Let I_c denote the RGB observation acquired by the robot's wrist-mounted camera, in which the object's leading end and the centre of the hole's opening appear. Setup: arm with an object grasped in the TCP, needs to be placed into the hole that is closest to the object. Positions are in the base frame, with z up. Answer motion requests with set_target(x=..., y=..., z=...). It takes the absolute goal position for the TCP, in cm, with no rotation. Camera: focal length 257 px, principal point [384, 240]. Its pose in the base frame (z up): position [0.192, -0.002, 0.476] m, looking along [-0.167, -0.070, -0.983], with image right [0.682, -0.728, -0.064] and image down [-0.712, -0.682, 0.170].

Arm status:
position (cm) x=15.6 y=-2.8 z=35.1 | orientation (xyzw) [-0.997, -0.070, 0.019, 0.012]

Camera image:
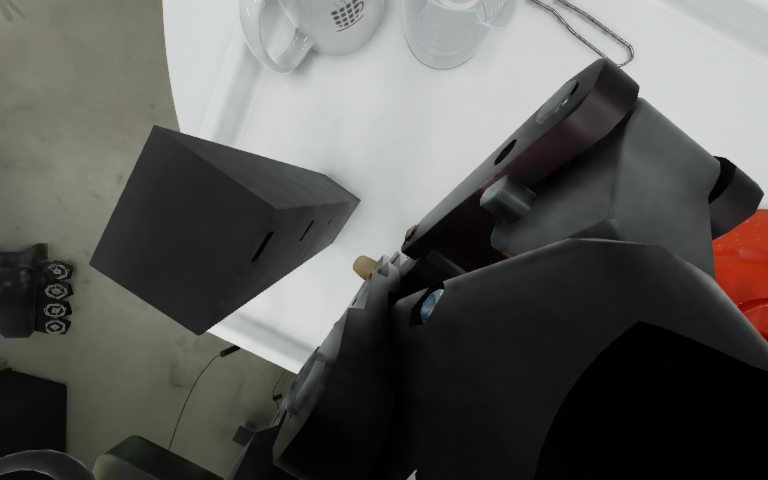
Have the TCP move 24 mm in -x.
set_target(x=13.2, y=-2.8, z=35.1)

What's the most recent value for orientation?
[-0.997, -0.070, 0.019, 0.012]
